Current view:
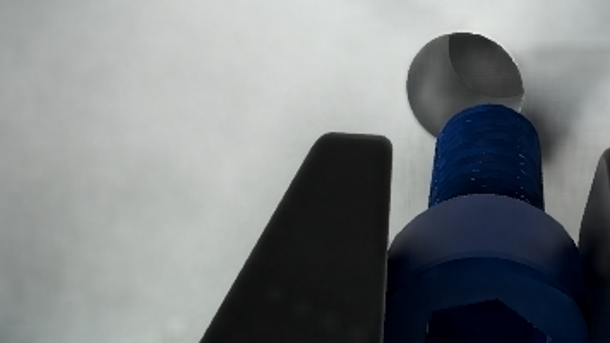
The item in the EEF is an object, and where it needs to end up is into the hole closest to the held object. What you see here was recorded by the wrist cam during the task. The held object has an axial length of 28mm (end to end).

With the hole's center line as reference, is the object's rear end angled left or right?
right

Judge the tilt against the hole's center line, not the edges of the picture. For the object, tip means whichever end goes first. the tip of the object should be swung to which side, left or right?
right

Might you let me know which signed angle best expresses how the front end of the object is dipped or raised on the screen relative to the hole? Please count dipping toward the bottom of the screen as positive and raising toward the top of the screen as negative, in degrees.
-5.9°

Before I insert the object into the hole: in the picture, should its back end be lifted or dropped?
Lifted

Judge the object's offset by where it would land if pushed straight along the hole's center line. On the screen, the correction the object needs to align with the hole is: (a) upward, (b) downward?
(a) upward

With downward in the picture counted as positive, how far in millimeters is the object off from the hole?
+4.3 mm
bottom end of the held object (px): [488, 149]
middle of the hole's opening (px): [464, 90]
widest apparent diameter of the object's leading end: 106 px
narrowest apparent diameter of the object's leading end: 96 px
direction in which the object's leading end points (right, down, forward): [-0.02, -0.36, 0.93]
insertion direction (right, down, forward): [0.17, -0.26, 0.95]
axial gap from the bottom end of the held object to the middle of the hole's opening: 1.2 mm
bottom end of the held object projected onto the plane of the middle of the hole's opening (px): [491, 144]
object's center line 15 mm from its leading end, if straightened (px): [443, 219]
